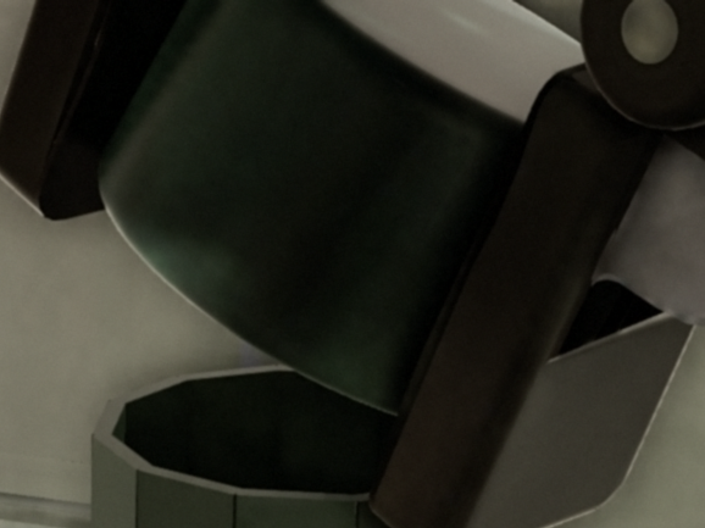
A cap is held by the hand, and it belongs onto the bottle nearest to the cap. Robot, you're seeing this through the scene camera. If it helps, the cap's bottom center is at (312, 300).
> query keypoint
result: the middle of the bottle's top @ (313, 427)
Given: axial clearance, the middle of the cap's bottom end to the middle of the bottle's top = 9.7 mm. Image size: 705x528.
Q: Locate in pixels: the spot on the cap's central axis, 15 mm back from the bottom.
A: (409, 129)
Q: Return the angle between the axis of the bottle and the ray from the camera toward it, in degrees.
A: 72
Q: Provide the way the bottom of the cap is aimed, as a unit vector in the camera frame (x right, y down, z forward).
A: [-0.47, 0.81, 0.36]
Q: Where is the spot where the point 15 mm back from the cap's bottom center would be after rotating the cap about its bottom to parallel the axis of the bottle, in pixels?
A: (316, 100)
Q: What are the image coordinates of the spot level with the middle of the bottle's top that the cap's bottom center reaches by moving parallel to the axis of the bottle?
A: (309, 427)
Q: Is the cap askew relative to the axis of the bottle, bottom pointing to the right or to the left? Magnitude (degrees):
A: 27° left
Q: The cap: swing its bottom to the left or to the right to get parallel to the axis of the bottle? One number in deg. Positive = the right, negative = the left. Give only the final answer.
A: +27
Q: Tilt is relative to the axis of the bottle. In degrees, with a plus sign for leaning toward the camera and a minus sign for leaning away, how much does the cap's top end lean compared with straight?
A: +6°
